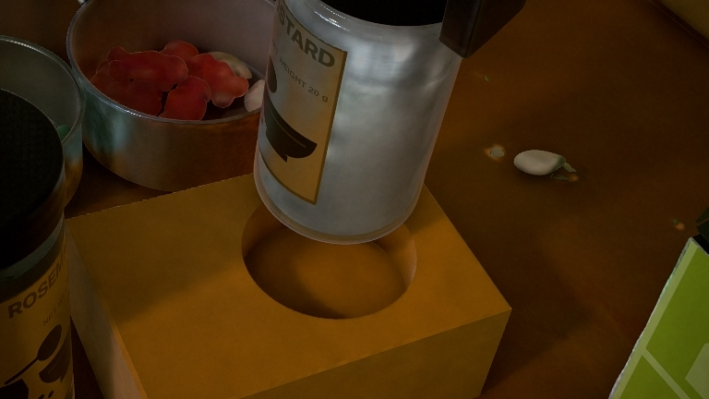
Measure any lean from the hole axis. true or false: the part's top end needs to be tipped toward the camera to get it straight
false
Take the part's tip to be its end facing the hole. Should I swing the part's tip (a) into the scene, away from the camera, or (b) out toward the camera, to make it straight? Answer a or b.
b
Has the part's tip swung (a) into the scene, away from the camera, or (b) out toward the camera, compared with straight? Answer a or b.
a
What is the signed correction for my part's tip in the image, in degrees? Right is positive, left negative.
2°
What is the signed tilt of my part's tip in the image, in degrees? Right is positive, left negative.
-2°
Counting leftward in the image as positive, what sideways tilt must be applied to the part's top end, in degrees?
2°
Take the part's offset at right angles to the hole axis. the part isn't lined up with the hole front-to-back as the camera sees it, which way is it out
back, away from the camera
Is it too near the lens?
No
